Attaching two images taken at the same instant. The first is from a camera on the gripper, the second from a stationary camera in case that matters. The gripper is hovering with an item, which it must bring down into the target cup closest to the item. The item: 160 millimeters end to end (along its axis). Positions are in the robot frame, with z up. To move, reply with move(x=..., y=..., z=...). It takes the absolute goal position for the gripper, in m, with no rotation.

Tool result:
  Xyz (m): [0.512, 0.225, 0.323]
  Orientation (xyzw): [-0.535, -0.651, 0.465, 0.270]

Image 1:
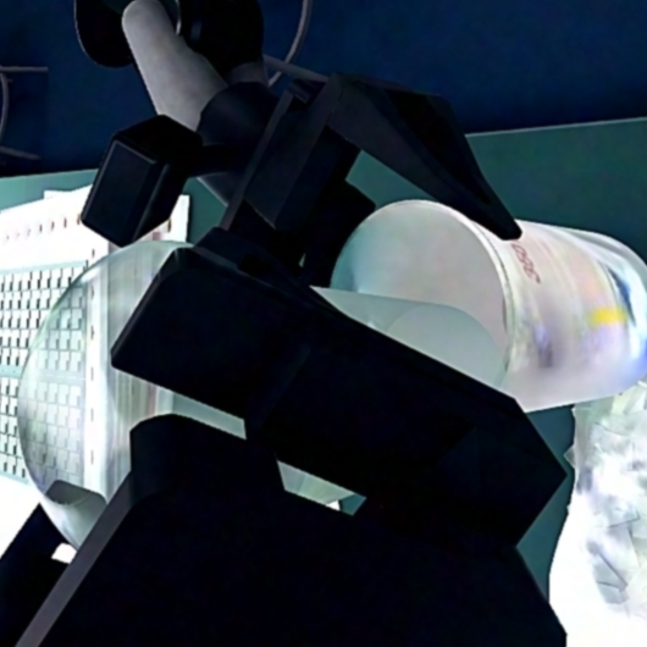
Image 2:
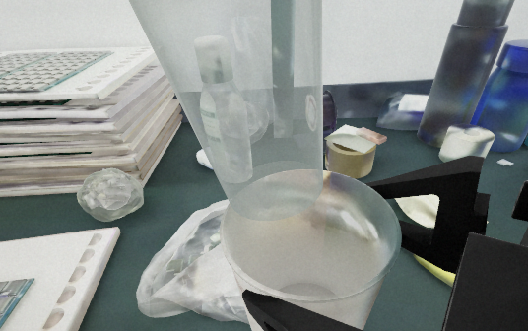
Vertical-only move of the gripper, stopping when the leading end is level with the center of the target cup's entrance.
move(x=0.512, y=0.225, z=0.319)
